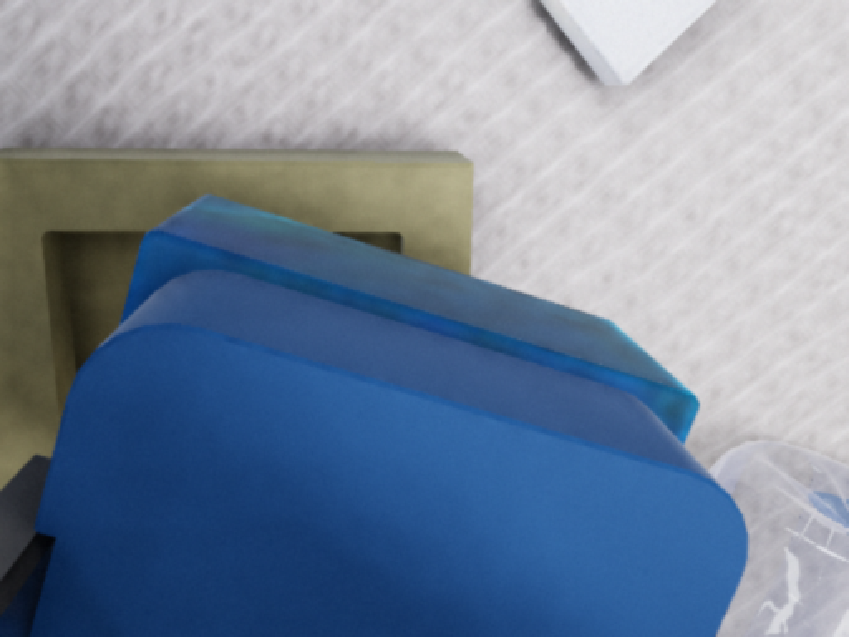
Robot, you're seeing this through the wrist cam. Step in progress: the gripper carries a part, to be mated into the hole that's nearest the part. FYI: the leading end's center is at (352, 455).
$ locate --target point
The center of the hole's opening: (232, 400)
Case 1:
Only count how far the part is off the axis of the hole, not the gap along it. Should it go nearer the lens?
No
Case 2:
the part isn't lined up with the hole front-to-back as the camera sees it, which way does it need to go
back, away from the camera
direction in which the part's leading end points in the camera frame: [-0.07, -0.24, 0.97]
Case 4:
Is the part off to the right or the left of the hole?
It's off to the right.
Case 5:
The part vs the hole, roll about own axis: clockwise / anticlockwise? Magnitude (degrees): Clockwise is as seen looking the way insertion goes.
18 degrees clockwise
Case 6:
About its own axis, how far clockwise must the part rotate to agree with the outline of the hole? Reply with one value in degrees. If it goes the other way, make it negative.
-18
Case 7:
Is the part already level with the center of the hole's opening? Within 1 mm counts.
no
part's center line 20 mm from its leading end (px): (351, 514)
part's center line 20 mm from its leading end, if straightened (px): (350, 516)
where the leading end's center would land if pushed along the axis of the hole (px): (354, 381)
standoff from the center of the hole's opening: 35 mm
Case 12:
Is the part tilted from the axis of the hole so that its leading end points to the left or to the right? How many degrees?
0 degrees
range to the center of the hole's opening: 17.4 cm
